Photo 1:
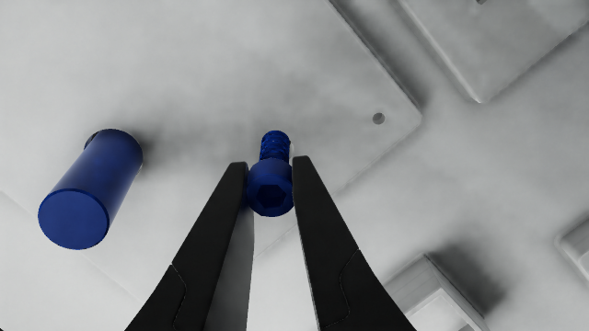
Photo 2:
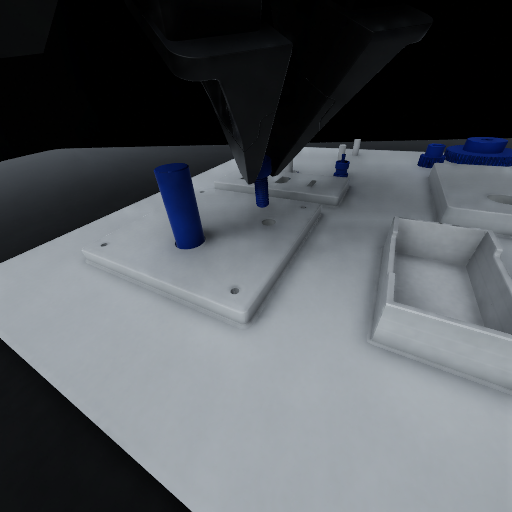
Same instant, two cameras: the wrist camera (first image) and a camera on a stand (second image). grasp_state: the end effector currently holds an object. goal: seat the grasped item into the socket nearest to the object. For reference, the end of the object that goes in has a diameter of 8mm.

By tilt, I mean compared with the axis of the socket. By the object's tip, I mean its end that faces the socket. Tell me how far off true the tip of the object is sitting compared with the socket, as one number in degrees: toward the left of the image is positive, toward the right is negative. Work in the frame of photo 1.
-6°

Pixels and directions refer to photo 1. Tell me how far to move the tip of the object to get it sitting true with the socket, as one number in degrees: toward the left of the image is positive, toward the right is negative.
6°

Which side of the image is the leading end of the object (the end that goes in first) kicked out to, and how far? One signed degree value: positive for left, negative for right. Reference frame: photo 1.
-6°

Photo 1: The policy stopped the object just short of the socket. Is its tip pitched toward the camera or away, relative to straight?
Its tip is pitched toward the camera.

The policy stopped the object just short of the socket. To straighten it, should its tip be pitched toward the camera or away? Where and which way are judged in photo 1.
Its tip should be pitched away from the camera.

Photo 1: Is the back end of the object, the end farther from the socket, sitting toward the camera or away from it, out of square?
Away from it

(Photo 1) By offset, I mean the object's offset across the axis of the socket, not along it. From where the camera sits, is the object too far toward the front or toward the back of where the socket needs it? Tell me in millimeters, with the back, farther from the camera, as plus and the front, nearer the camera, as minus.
-6 mm

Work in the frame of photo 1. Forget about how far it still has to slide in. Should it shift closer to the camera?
No

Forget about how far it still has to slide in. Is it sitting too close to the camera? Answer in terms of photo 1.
Yes

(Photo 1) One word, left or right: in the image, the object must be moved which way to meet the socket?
right

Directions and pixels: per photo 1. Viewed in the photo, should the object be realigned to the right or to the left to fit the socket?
Right

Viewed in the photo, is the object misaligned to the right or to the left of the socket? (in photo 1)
Left
